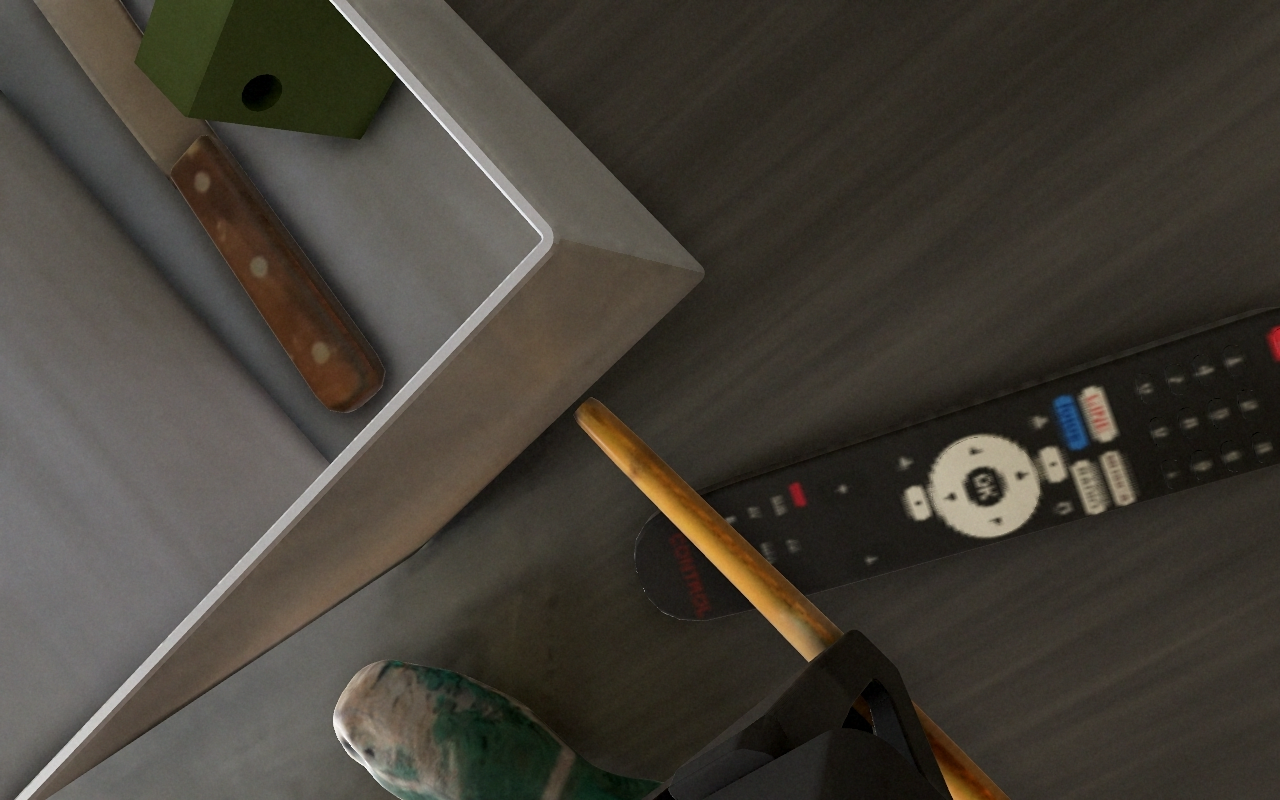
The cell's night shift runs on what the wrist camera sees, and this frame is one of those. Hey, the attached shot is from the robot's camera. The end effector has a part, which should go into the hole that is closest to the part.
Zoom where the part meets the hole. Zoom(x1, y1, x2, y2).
zoom(80, 0, 760, 680)
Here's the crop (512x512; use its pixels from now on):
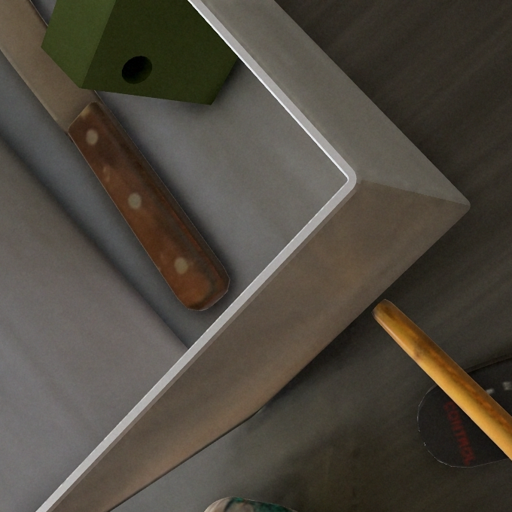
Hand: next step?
Move the part 3.9 mm left and 1.9 mm toward the camera. Then slide it straight in.
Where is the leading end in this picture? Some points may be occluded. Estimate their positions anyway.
(378, 305)
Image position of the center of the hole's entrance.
(137, 70)
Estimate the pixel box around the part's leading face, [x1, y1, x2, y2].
[370, 297, 386, 313]
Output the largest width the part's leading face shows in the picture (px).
22
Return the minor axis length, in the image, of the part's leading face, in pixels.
3
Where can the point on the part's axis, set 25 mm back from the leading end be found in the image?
(432, 359)
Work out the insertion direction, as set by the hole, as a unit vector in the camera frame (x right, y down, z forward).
[-0.69, -0.72, 0.08]
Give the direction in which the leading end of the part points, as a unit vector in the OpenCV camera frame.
[-0.71, -0.70, 0.07]
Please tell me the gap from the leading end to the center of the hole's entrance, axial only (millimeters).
115.7
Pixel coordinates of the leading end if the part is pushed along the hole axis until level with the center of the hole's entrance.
(148, 65)
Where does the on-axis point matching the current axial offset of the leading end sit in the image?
(369, 313)
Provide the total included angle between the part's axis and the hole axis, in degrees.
1.7
